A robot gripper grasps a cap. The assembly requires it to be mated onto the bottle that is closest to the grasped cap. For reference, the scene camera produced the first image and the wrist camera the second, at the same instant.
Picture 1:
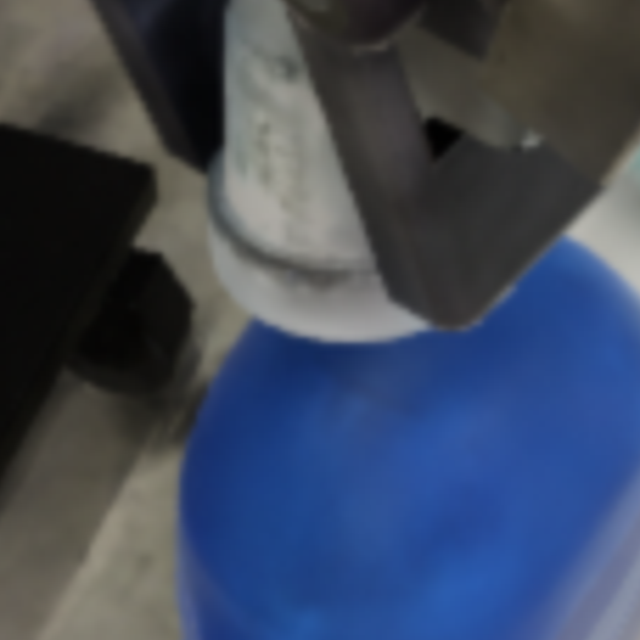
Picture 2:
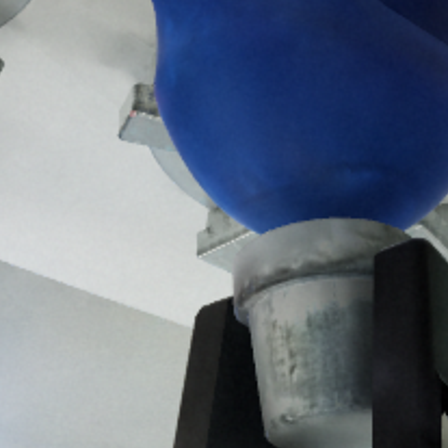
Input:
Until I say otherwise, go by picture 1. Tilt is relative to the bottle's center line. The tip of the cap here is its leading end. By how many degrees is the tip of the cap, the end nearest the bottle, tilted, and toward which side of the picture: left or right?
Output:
2° to the right
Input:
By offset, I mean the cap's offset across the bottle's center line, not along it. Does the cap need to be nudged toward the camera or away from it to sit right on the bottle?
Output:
Toward it
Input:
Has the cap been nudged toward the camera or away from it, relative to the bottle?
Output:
Away from it
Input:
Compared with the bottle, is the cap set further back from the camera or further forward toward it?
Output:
Further back
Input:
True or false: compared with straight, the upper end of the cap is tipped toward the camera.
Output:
False
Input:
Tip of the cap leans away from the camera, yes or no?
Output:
No
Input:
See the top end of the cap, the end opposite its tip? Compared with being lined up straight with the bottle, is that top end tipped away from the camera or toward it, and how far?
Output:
Away from the camera, 9 degrees.
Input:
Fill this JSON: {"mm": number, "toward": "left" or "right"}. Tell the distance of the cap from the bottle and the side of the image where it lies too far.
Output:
{"mm": 4.6, "toward": "left"}
